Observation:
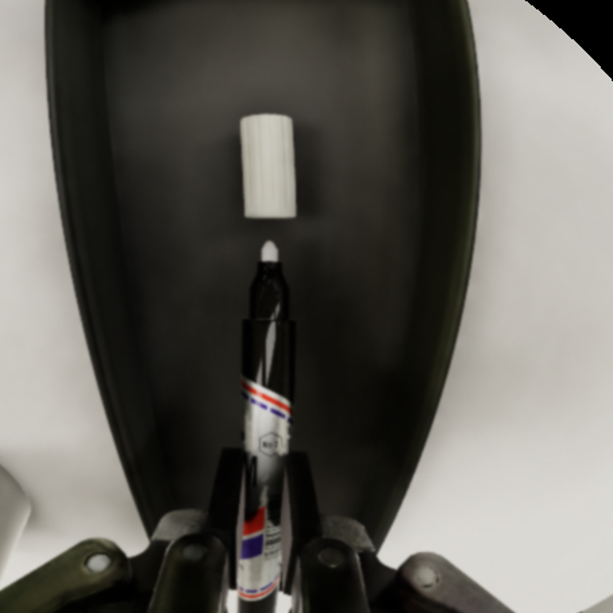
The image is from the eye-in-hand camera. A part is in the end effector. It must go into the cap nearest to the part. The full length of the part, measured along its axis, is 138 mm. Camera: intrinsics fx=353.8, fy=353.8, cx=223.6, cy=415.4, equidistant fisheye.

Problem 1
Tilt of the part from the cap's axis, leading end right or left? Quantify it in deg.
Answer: right, 1 deg
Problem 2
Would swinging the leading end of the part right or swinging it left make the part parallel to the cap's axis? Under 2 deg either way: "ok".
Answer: ok
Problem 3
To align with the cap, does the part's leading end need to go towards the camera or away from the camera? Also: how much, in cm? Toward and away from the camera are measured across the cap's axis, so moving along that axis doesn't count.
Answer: Can't tell exactly from this view: somewhere between 1.10 cm towards and 1.40 cm away. I'd look again from closer, or from another side.
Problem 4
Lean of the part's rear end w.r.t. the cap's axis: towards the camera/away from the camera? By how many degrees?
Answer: towards, 18 deg
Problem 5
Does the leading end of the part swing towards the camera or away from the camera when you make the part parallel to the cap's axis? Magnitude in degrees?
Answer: towards, 18 deg
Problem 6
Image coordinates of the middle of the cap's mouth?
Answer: [270, 216]
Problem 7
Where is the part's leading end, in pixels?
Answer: [269, 240]
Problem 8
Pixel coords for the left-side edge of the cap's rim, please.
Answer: [248, 217]
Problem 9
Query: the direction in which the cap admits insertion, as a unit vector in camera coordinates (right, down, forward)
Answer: [-0.06, -0.81, -0.58]
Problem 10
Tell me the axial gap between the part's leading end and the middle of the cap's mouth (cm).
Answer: 0.63 cm
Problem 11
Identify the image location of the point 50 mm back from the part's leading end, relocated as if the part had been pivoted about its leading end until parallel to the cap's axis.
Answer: [270, 400]
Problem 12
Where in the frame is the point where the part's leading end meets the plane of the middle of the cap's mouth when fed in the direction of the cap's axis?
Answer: [268, 217]
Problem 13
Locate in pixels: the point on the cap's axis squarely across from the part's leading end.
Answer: [271, 239]
